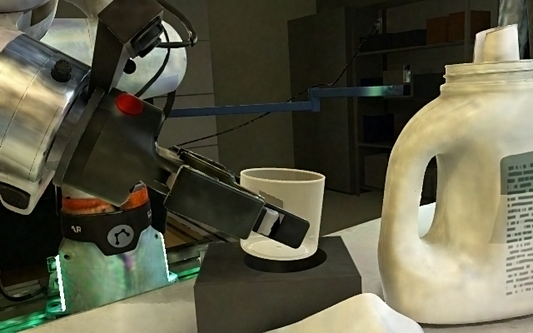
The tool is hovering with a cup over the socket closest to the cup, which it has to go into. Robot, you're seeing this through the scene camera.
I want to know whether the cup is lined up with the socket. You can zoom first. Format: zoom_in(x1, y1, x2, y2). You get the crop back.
zoom_in(190, 120, 380, 310)
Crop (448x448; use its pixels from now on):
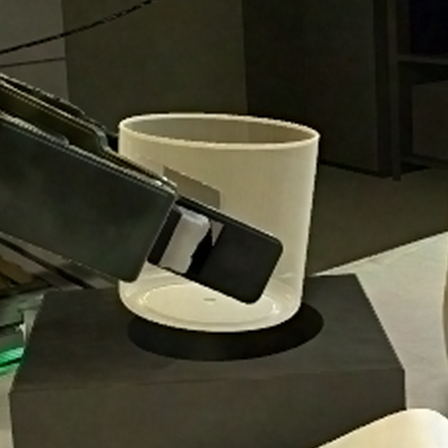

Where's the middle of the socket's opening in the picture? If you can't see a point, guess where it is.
(224, 323)

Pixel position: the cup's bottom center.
(209, 305)

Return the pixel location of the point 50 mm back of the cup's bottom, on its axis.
(217, 157)

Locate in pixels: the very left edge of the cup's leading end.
(122, 301)

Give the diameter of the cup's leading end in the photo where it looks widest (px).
174 px

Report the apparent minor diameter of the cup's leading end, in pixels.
53 px

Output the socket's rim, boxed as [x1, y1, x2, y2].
[126, 292, 323, 361]

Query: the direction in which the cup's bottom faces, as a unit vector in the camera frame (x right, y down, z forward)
[-0.05, 0.99, 0.13]

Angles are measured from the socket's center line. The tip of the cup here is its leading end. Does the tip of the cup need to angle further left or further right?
Further right

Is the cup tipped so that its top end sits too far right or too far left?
right

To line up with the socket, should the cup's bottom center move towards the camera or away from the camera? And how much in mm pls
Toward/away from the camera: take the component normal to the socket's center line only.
towards, 2.2 mm

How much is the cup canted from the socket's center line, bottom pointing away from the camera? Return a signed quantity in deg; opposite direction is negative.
-2

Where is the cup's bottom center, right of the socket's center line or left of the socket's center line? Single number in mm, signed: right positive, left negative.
-4.7

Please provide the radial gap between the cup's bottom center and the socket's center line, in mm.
5.2 mm
